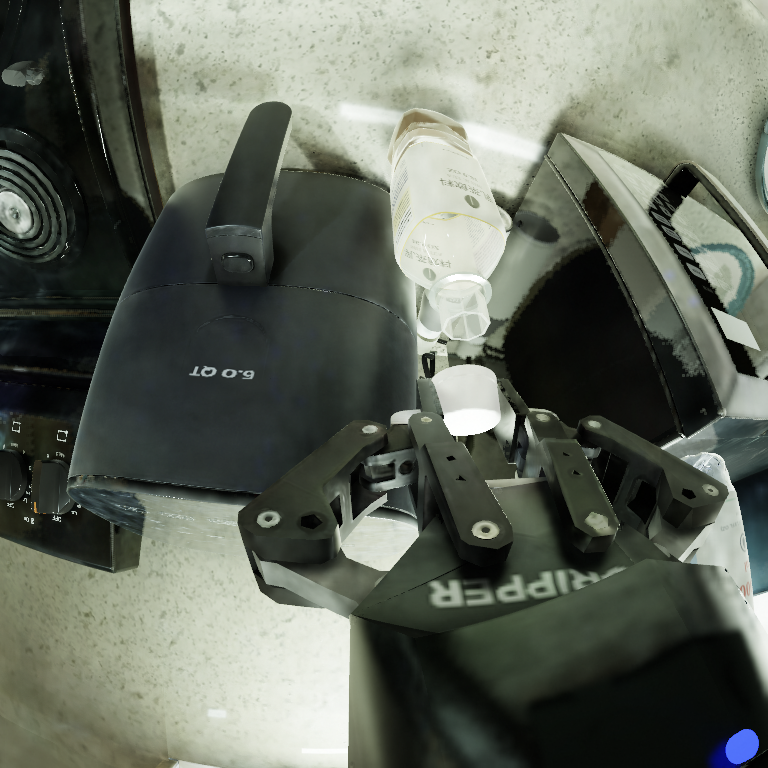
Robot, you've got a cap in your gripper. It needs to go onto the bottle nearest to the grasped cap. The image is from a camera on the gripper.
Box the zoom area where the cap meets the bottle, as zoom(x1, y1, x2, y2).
zoom(360, 290, 540, 470)
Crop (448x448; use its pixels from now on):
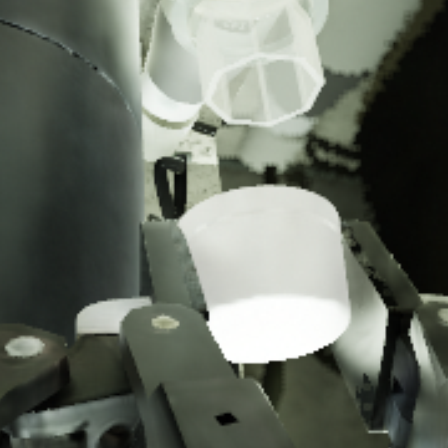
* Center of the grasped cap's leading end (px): (257, 229)
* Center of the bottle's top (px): (263, 91)
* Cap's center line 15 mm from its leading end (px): (265, 306)
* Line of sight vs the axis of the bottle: 53°
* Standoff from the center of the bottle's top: 0.0308 m
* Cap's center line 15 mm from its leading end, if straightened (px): (267, 306)
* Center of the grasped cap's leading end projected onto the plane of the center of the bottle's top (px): (236, 90)
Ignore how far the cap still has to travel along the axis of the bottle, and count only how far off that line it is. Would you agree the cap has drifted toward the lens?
Yes
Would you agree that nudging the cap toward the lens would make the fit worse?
Yes
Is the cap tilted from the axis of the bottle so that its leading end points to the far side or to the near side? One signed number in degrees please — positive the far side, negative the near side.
+1
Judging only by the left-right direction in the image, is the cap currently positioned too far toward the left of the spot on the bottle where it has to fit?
Yes
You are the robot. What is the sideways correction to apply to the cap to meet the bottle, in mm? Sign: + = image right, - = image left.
+5.1 mm
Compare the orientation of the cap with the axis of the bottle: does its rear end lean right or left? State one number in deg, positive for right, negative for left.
-1
